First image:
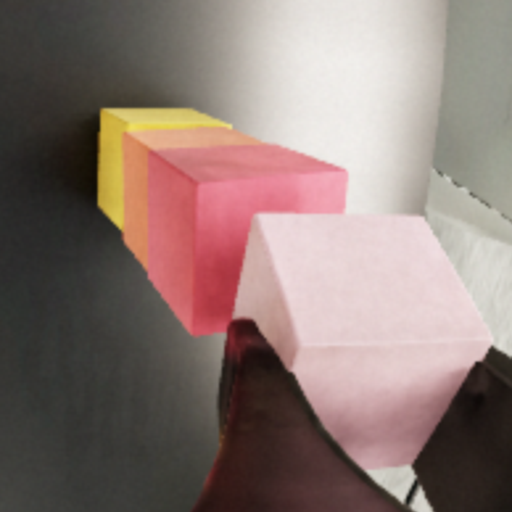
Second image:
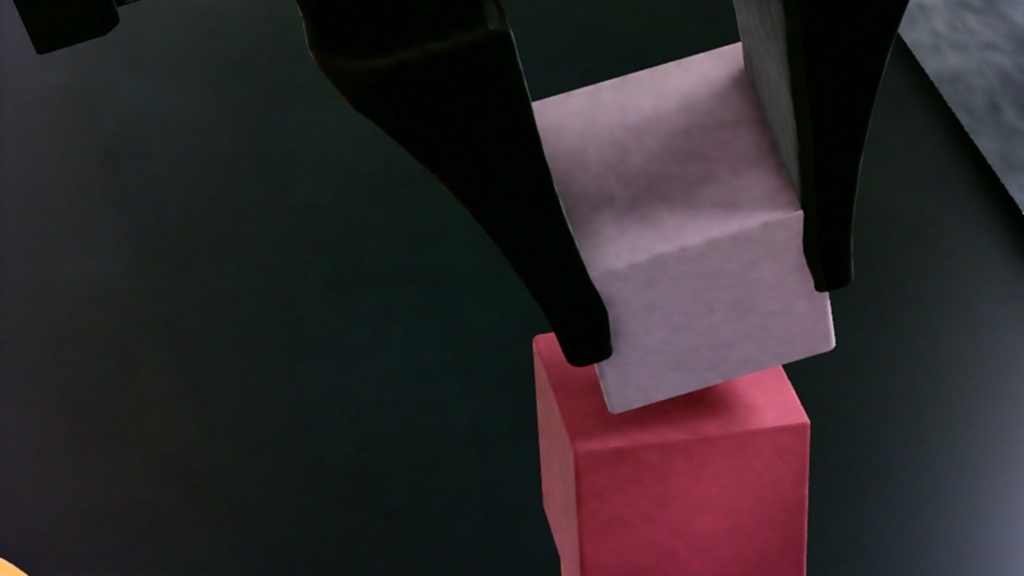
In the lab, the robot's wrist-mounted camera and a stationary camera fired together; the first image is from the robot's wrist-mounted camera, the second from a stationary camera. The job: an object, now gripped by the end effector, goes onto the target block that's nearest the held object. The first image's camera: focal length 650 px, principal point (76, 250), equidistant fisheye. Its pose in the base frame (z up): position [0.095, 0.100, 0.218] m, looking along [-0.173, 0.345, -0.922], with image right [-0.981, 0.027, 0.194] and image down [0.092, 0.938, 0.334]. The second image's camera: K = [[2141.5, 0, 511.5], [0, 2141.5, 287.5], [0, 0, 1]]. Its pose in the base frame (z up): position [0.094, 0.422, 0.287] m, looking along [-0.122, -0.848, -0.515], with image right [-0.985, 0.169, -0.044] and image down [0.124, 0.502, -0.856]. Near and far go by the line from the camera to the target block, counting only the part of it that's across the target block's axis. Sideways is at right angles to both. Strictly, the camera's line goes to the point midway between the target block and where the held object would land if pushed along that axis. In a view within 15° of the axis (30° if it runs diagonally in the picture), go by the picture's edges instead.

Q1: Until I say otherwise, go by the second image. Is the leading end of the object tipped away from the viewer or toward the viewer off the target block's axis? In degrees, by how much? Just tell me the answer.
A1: 21° away
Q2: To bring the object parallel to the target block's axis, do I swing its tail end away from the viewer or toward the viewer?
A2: away
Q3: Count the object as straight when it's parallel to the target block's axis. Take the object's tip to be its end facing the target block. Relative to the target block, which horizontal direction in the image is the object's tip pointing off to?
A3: Right
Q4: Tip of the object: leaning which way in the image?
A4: Right
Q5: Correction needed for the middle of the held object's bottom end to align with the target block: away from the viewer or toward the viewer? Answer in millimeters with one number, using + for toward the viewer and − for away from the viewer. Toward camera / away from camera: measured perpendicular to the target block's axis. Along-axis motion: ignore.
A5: -0.5
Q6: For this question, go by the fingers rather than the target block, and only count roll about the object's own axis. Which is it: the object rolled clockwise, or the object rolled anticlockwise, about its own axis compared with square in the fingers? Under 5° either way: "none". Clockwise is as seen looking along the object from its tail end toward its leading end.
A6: none
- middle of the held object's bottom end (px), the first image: (321, 283)
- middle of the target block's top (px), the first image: (273, 254)
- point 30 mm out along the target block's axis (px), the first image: (348, 311)
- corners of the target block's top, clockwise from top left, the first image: (196, 177), (351, 169), (334, 318), (189, 340)
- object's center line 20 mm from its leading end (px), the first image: (349, 356)
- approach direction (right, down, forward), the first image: [-0.19, -0.33, 0.92]
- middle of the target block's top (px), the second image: (666, 372)
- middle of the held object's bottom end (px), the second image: (693, 296)
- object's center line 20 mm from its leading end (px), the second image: (675, 213)
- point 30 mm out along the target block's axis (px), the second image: (664, 204)
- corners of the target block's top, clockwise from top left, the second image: (529, 328), (750, 300), (813, 420), (571, 453)
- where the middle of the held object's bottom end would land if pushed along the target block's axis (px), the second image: (693, 374)
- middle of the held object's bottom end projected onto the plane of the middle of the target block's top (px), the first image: (288, 258)
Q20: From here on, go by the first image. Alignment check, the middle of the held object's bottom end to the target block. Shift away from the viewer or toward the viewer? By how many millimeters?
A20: 4.1 mm toward
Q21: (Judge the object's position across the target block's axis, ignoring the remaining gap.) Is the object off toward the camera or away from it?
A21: away
